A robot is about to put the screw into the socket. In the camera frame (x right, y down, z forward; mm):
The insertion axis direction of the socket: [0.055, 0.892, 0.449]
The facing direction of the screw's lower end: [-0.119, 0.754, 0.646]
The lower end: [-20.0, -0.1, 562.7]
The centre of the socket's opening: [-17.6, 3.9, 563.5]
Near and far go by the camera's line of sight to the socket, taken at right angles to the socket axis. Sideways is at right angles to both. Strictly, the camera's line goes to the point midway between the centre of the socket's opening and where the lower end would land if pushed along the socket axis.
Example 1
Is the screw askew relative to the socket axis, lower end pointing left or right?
Left
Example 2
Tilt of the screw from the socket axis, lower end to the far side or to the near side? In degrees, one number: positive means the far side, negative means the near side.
15
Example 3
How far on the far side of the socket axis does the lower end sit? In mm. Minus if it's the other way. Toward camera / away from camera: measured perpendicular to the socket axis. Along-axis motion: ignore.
1.2
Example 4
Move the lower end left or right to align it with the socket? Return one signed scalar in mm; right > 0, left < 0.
2.1
